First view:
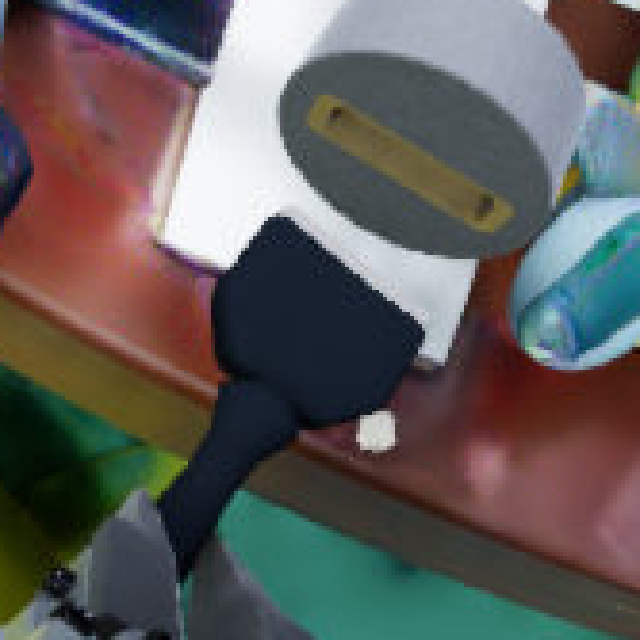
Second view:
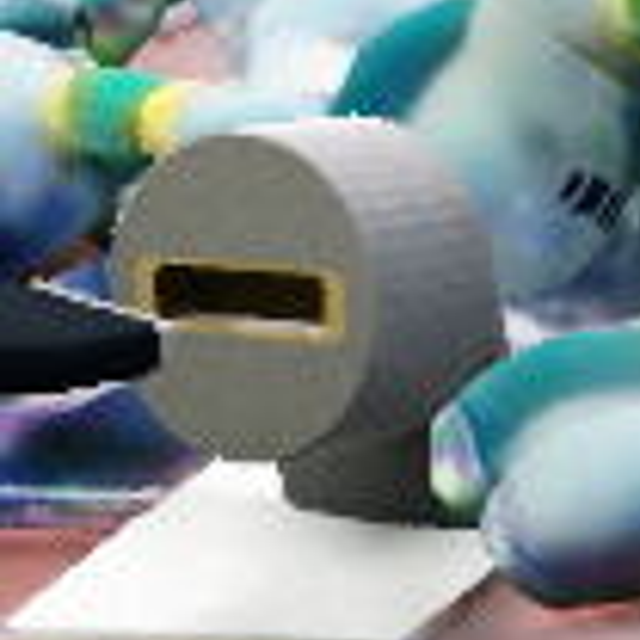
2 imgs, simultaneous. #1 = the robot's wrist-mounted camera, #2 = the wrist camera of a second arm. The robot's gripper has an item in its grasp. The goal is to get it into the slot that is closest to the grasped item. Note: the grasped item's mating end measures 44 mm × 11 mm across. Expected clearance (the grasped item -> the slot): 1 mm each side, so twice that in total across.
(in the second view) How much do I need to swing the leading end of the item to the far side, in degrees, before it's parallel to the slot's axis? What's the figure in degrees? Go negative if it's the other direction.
4
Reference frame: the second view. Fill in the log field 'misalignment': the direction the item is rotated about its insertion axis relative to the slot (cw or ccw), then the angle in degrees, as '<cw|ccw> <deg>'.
cw 8
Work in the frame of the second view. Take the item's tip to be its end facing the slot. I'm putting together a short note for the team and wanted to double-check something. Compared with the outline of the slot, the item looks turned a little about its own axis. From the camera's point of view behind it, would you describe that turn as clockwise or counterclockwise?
Clockwise
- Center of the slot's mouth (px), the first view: (408, 166)
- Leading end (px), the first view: (354, 265)
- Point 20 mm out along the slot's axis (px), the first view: (376, 226)
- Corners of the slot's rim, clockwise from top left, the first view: (337, 102), (499, 202), (475, 225), (320, 130)
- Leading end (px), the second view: (104, 323)
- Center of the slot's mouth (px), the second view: (239, 299)
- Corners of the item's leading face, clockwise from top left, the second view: (32, 279), (180, 323), (177, 367), (29, 322)
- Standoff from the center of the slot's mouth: 3.2 cm
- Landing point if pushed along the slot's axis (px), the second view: (238, 298)
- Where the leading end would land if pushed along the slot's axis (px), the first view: (408, 165)
